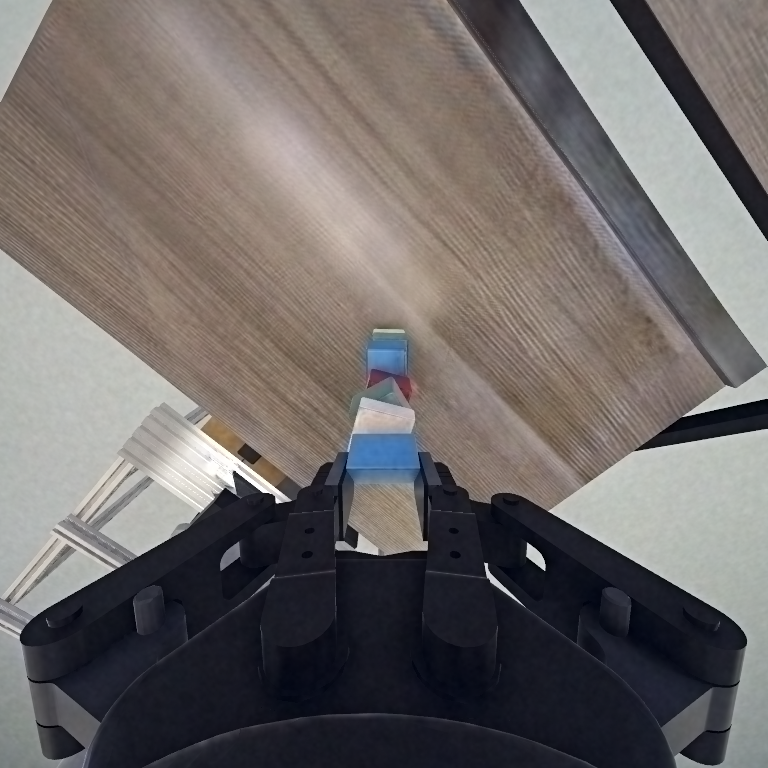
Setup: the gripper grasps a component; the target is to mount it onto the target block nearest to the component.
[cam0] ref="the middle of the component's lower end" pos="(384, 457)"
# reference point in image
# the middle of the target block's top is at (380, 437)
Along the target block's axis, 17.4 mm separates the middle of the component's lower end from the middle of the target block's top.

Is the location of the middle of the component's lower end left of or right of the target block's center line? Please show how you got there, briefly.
Leading end at (384, 457), target block at (380, 437)
Gap along the axis ≈ 17.4 mm
Pushed straight on, it lands at (384, 440)
Its miss has a component of 3.8 px right
Scale that way ≈ 1.86 px/mm
Offset = 3.8 / 1.86 = 2.0 mm
Answer: right
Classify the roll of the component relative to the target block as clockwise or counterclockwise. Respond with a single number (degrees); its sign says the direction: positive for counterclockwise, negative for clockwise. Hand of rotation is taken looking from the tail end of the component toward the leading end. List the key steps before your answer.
Across its leading end, its midline runs from (353, 458) to (414, 457)
Matched to the target block, that would run from (354, 451) to (412, 464)
So it's rolled about 16° counterclockwise
Answer: 16
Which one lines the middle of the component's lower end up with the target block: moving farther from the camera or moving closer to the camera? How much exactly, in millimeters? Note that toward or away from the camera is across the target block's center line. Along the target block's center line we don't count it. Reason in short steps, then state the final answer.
Leading end at (384, 457), target block at (380, 437)
Gap along the axis ≈ 17.4 mm
Pushed straight on, it lands at (384, 440)
Its miss has a component of 3.5 px farther from the camera
Scale that way ≈ 1.66 px/mm
Offset = 3.5 / 1.66 = 2.1 mm
Answer: 2.1 mm closer
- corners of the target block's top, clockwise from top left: (359, 406), (415, 420), (400, 466), (346, 453)
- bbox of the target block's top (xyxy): [346, 406, 415, 466]
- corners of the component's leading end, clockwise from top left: (352, 432), (414, 431), (413, 482), (355, 482)
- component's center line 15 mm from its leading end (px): (383, 476)
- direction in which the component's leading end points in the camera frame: [0.01, -0.34, 0.94]
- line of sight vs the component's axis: 32 degrees
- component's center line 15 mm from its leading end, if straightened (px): (383, 475)
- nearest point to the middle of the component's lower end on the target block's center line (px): (379, 454)
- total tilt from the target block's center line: 1 degree
